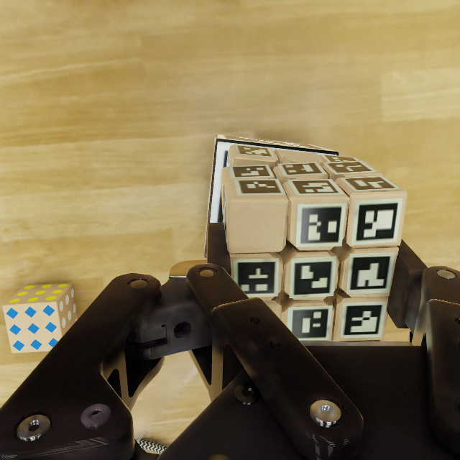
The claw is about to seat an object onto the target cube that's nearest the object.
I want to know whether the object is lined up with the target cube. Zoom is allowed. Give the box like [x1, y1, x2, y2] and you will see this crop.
[140, 70, 420, 350]
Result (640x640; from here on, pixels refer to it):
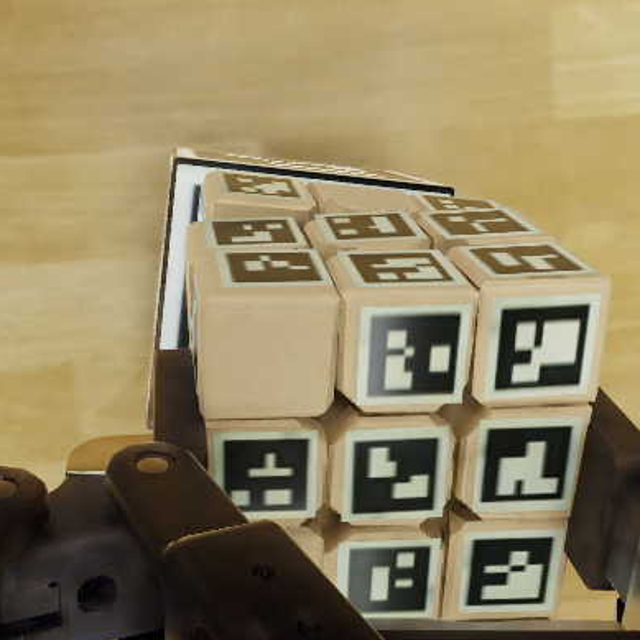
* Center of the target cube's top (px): [297, 312]
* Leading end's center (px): [332, 325]
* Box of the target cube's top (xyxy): [144, 155, 457, 456]
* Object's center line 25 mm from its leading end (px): [353, 380]
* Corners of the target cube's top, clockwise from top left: [172, 155], [457, 187], [411, 456], [144, 431]
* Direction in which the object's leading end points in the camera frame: [-0.02, -0.42, 0.91]
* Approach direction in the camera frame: [-0.04, -0.25, 0.97]
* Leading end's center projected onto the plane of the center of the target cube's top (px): [326, 316]
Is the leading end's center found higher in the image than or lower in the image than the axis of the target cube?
Lower
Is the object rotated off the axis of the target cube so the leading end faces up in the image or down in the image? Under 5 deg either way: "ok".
Up
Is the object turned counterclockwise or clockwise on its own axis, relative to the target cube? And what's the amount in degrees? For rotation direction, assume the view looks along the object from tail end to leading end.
0 deg
